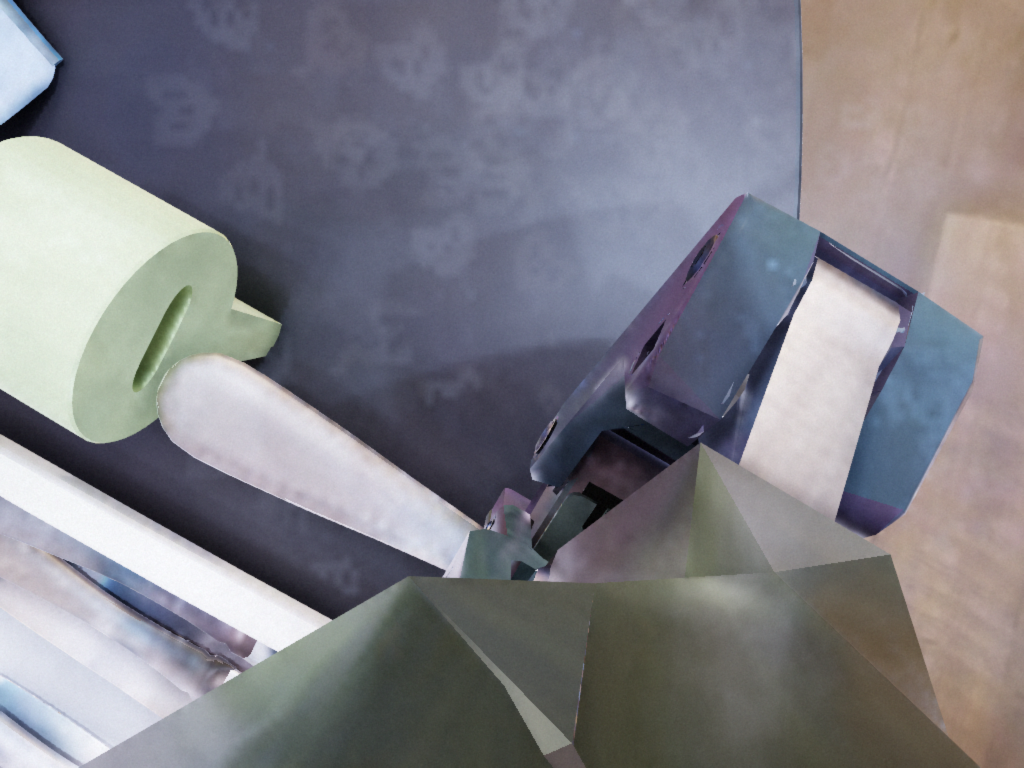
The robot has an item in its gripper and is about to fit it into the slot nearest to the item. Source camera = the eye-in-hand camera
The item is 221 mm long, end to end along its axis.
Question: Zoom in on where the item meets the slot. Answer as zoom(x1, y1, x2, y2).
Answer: zoom(40, 160, 500, 620)
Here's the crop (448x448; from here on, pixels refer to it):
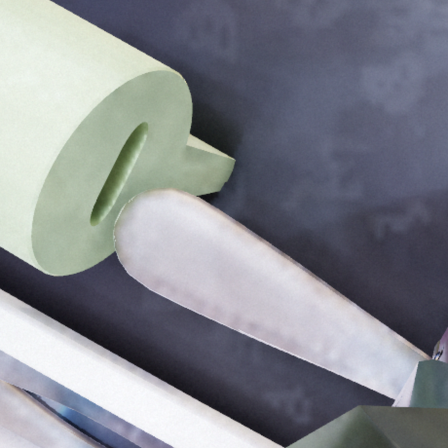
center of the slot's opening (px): x=119, y=174
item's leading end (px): x=119, y=212
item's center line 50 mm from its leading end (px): x=338, y=336
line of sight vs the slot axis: 64°
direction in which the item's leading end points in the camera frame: [-0.87, -0.50, -0.04]
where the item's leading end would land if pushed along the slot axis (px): x=111, y=207
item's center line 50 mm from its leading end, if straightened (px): x=333, y=338
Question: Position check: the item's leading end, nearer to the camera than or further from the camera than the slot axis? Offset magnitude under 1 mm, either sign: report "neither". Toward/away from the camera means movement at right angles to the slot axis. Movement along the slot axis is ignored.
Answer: further
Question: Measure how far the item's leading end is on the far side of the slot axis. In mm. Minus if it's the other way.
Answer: 4.9
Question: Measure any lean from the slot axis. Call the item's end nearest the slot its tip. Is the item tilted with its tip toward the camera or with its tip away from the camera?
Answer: It's tilted 9° with its tip toward the camera.
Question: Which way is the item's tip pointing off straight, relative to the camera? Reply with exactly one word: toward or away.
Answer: toward
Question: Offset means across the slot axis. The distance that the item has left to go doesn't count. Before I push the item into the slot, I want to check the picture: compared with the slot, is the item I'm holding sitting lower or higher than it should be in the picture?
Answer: lower
